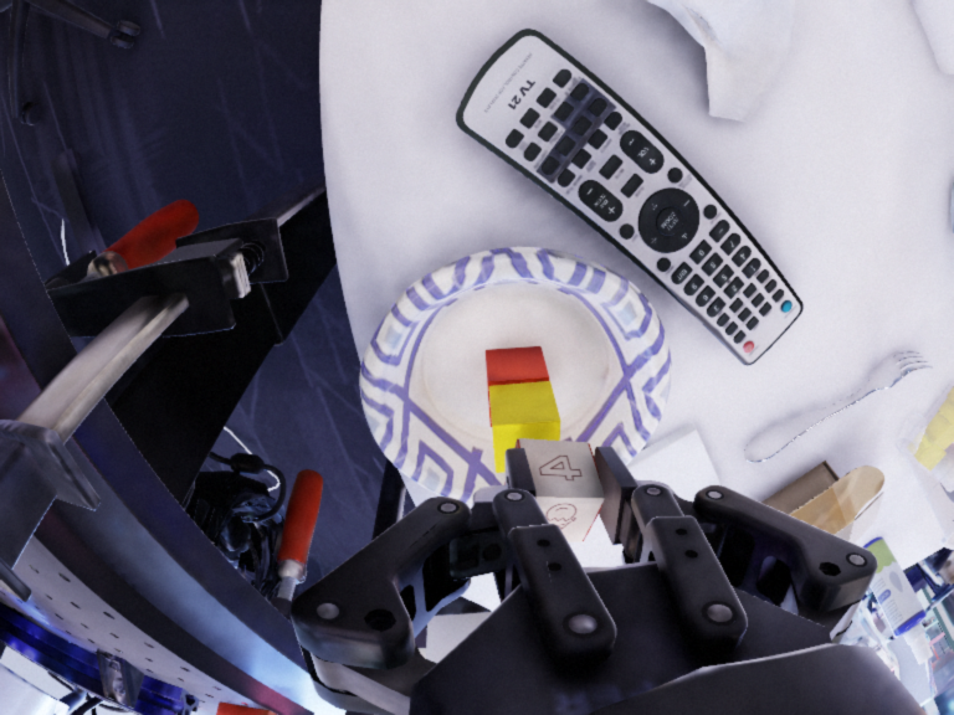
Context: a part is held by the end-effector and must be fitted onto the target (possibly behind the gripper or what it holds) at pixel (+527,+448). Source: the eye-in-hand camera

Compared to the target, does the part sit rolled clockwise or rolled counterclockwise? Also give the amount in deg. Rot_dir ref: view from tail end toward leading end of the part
clockwise, 13°

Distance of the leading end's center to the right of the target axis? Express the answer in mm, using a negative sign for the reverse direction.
6

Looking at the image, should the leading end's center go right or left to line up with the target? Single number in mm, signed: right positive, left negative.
-6

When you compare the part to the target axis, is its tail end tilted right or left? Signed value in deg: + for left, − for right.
-1

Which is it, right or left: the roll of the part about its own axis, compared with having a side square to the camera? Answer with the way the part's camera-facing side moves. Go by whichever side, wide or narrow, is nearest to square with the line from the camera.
right

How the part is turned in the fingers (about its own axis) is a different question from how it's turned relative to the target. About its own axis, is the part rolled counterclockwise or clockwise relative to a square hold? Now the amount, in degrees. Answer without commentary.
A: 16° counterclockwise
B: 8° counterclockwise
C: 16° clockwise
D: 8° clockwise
D

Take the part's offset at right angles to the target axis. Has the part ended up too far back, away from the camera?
No

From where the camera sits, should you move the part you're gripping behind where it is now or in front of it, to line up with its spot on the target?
Behind
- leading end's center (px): (545, 464)
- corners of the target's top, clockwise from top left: (491, 426), (561, 420), (559, 467), (496, 473)
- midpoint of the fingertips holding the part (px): (557, 468)
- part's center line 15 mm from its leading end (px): (551, 492)
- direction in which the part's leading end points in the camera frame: [-0.04, -0.55, 0.84]
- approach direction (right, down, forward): [-0.02, -0.54, 0.84]
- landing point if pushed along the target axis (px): (540, 439)
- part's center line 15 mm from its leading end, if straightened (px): (550, 492)
